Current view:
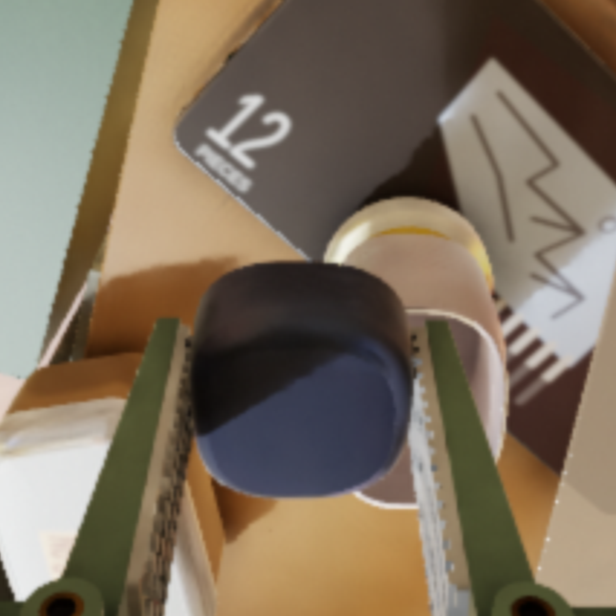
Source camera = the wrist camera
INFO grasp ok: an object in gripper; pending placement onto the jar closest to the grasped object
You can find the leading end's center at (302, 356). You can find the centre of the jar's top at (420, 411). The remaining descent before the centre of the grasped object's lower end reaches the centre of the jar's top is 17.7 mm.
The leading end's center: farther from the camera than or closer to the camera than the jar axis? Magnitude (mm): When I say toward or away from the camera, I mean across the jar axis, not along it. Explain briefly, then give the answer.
Leading end at (302, 356), jar at (420, 411)
Gap along the axis ≈ 17.7 mm
Pushed straight on, it lands at (305, 318)
Its miss has a component of 96.5 px closer to the camera
Scale that way ≈ 3.83 px/mm
Offset = 96.5 / 3.83 = 25.2 mm
Answer: Closer, 25.2 mm
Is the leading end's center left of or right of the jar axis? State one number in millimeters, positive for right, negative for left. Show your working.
Leading end at (302, 356), jar at (420, 411)
Gap along the axis ≈ 17.7 mm
Pushed straight on, it lands at (305, 318)
Its miss has a component of 111.1 px left
Scale that way ≈ 4.33 px/mm
Offset = 111.1 / 4.33 = 25.7 mm
Answer: -25.7
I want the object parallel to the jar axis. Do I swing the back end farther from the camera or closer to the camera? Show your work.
Leading end at (302, 356)
10 mm back along its center line: (302, 396)
If it were straight, that would be at (300, 380)
The difference has a component of 17.6 px farther from the camera
At about 4.33 px/mm, that's 17.6 / 4.33 = 4.1 mm
Its back end leans asin(4.1 / 10) = 24° that way, so its leading end points closer to the camera
Answer: Closer
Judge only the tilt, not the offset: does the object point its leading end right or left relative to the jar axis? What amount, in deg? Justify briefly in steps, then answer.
Leading end at (302, 356)
10 mm back along its center line: (302, 396)
If it were straight, that would be at (300, 380)
The difference has a component of 0.6 px right
At about 4.91 px/mm, that's 0.6 / 4.91 = 0.1 mm
Its back end leans asin(0.1 / 10) = 1° that way, so its leading end points left
Answer: Left, 1°
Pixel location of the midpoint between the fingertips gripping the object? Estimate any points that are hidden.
(302, 368)
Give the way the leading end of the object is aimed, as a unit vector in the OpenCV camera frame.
[-0.01, -0.68, 0.73]
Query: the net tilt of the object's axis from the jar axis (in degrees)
24°
